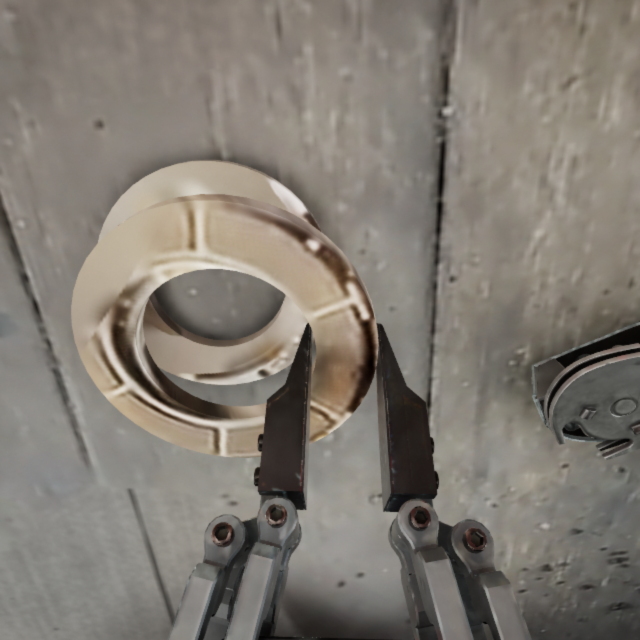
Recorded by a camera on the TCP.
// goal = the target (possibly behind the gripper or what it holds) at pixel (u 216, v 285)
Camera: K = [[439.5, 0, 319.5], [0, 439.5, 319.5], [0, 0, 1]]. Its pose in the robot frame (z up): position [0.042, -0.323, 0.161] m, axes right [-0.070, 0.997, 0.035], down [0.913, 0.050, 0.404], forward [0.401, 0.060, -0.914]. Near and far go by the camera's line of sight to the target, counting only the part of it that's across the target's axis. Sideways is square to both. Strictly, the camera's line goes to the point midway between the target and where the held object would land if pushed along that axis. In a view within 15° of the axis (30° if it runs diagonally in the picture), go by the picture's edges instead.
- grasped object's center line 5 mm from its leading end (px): [227, 348]
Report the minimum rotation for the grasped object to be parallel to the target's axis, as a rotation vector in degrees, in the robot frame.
[-3, -7, 0]
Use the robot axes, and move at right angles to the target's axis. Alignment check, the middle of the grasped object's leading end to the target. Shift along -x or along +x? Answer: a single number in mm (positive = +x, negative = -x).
-4
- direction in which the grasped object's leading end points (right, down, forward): [0.03, -0.51, 0.86]
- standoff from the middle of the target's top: 45 mm
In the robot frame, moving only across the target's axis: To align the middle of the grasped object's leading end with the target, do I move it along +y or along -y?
-y
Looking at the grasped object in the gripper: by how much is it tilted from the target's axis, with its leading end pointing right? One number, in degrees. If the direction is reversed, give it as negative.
0
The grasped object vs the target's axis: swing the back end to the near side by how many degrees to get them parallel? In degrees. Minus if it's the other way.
8
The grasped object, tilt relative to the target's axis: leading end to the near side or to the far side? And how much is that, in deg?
8° to the near side
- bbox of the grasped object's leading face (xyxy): [81, 194, 376, 444]
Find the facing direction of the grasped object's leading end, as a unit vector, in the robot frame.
[-0.12, 0.06, -0.99]
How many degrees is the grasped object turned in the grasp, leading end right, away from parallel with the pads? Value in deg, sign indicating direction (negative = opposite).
0
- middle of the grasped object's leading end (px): [230, 340]
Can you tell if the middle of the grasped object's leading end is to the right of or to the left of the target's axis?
right
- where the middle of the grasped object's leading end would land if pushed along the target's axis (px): [245, 296]
